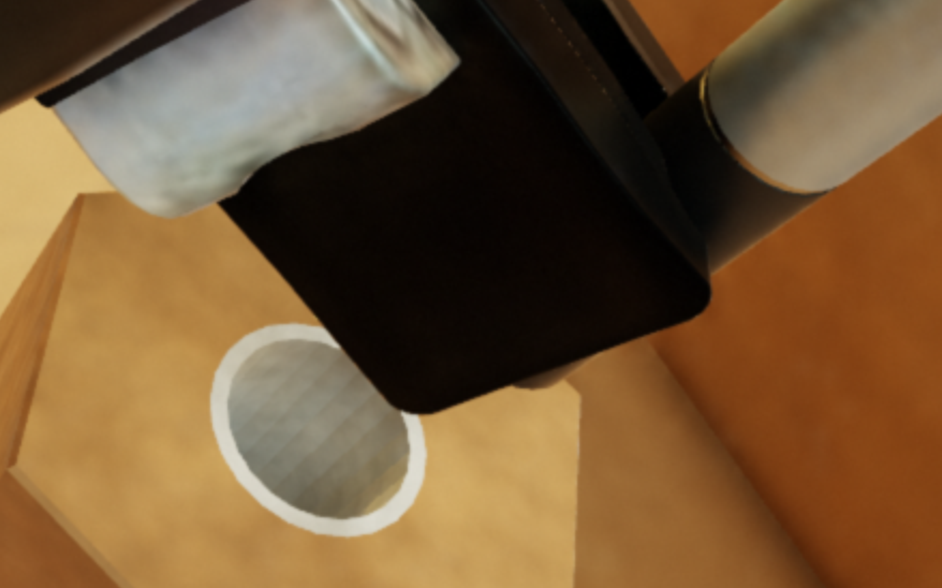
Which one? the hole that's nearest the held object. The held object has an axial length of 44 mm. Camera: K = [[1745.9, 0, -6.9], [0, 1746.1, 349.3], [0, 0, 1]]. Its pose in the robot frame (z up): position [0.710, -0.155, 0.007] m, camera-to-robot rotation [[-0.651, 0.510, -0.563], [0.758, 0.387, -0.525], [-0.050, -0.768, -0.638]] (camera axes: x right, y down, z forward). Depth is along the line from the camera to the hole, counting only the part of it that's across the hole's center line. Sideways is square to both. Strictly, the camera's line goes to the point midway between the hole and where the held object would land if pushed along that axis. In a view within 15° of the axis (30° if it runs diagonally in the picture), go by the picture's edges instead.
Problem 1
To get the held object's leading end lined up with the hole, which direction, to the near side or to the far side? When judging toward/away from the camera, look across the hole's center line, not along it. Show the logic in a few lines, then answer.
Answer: Leading end at [510, 326], hole at [319, 426]
Gap along the axis ≈ 17.7 mm
Pushed straight in, it lands at [385, 439]
Its miss has a component of 38.0 px to the far side
Scale that way ≈ 9.69 px/mm
Offset = 38.0 / 9.69 = 3.9 mm
Answer: Near side
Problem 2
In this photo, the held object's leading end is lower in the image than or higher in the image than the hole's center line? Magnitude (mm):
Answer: 4.2 mm lower
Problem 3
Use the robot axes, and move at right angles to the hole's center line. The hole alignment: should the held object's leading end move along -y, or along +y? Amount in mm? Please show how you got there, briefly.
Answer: Move toward the bottom of the picture ≈ -4.2 mm, along [0.03, 0.88, -0.48]
Move to the far side ≈ -3.9 mm, along [-1.00, 0.02, -0.01]
y: -4.2 × 0.88 + -3.9 × 0.02 = -3.8 mm
Answer: 3.8 mm -y
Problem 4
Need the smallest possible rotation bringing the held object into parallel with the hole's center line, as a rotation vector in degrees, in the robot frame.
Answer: [3, 0, 0]
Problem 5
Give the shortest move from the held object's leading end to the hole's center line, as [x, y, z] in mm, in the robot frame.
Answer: [3.8, -3.8, 2.0]
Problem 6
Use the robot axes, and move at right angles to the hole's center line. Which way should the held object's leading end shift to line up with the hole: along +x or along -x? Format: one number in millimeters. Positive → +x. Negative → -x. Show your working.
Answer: Move toward the bottom of the picture ≈ -4.2 mm, along [0.03, 0.88, -0.48]
Move to the far side ≈ -3.9 mm, along [-1.00, 0.02, -0.01]
x: -4.2 × 0.03 + -3.9 × -1.0 = 3.8 mm
Answer: +3.8
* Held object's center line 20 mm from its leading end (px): [706, 174]
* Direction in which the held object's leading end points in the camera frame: [-0.36, 0.46, 0.82]
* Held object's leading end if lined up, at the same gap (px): [438, 310]
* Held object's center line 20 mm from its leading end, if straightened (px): [692, 162]
